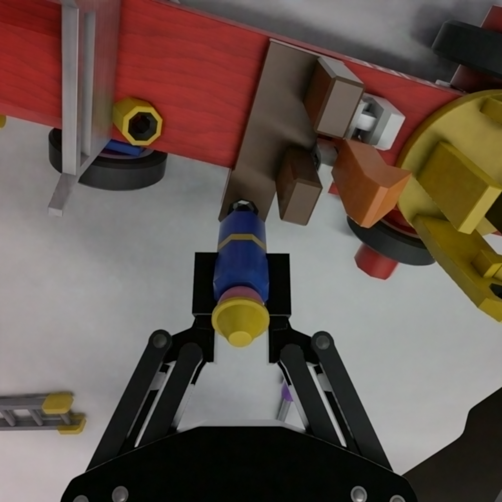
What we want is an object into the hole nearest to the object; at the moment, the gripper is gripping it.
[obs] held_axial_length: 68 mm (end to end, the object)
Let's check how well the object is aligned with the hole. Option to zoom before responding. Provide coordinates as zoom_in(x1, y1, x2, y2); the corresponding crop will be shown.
zoom_in(200, 150, 300, 250)
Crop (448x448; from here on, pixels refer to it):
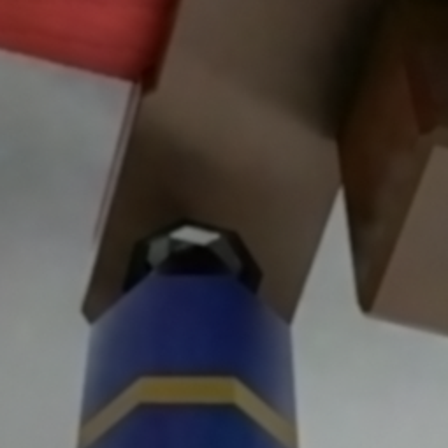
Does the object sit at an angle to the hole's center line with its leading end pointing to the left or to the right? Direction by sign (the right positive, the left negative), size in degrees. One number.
0
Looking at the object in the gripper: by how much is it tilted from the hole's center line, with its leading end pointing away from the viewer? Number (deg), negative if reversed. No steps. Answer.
0
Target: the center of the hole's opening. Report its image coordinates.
(192, 281)
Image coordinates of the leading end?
(193, 263)
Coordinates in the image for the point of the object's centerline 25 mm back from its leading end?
(189, 423)
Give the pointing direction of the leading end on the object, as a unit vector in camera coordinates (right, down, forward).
[0.00, -0.58, 0.82]
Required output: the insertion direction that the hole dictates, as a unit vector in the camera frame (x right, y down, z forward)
[0.00, -0.58, 0.82]
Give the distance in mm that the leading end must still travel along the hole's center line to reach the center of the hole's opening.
2.4 mm
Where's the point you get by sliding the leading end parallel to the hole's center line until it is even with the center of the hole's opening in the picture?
(193, 250)
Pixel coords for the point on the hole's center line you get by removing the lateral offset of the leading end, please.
(192, 295)
